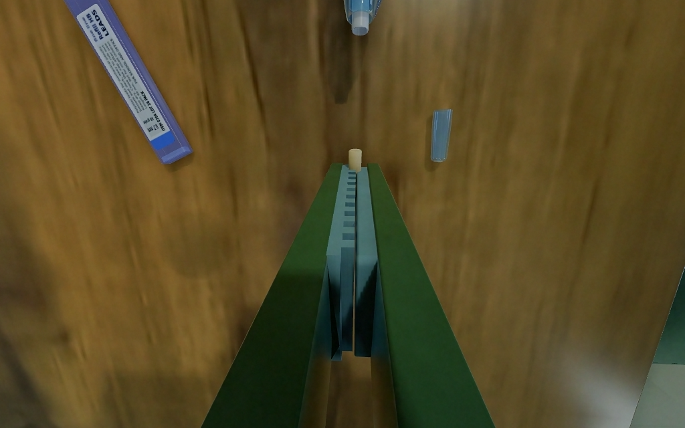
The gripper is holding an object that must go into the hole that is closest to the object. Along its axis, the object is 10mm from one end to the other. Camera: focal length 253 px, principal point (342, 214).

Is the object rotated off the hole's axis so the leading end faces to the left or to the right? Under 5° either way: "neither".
neither
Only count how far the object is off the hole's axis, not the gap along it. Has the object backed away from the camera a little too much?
Yes
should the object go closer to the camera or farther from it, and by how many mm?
closer to the camera, 1 mm
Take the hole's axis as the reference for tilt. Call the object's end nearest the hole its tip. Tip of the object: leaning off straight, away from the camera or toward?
Toward
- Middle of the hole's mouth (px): (360, 31)
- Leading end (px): (355, 150)
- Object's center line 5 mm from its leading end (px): (354, 167)
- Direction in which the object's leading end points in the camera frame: [-0.01, -0.89, -0.46]
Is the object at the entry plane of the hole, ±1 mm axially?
No
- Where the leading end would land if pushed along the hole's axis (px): (356, 33)
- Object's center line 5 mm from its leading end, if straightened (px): (354, 168)
